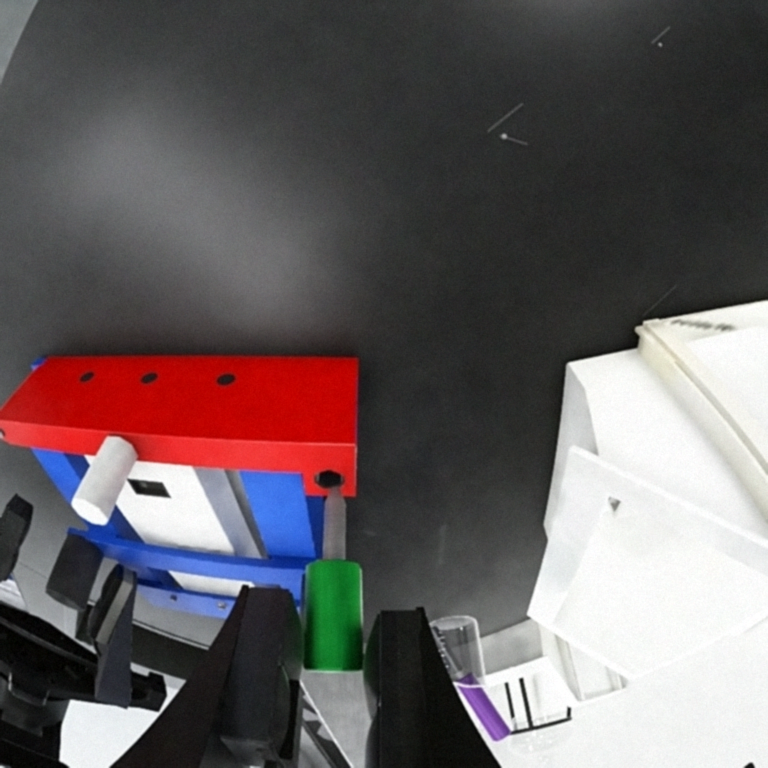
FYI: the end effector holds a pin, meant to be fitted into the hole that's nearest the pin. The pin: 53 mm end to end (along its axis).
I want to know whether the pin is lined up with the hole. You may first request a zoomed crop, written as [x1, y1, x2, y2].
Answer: [280, 450, 430, 600]
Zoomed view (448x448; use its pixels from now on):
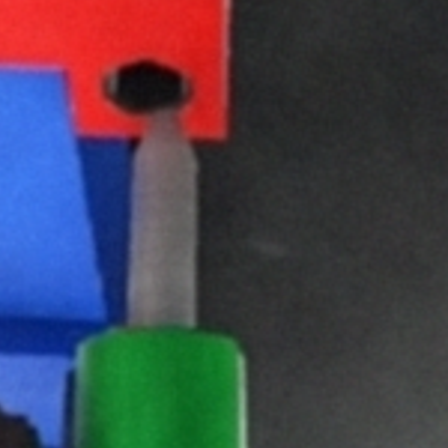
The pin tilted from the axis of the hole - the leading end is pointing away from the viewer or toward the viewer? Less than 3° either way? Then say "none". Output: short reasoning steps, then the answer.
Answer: Leading end at [166, 115]
30 mm back along its center line: [161, 409]
If it were straight, that would be at [152, 391]
The difference has a component of 20.8 px away from the viewer
At about 4.43 px/mm, that's 20.8 / 4.43 = 4.7 mm
Its back end leans asin(4.7 / 30) = 9° that way, so its leading end points toward the viewer
Final answer: Toward
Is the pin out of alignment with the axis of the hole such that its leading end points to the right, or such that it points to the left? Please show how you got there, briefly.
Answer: Leading end at [166, 115]
30 mm back along its center line: [161, 409]
If it were straight, that would be at [152, 391]
The difference has a component of 10.0 px to the right
At about 11.7 px/mm, that's 10.0 / 11.7 = 0.9 mm
Its back end leans asin(0.9 / 30) = 2° that way, so its leading end points to the left
Final answer: Left
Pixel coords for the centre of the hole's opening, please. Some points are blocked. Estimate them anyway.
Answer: [147, 91]
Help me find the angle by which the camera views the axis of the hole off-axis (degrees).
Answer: 52°
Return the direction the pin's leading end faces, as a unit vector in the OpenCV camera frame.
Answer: [-0.04, -0.72, 0.69]
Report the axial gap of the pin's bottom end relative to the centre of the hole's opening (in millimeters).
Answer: 3.1 mm
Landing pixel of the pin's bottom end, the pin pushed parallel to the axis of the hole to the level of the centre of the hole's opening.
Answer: [167, 91]
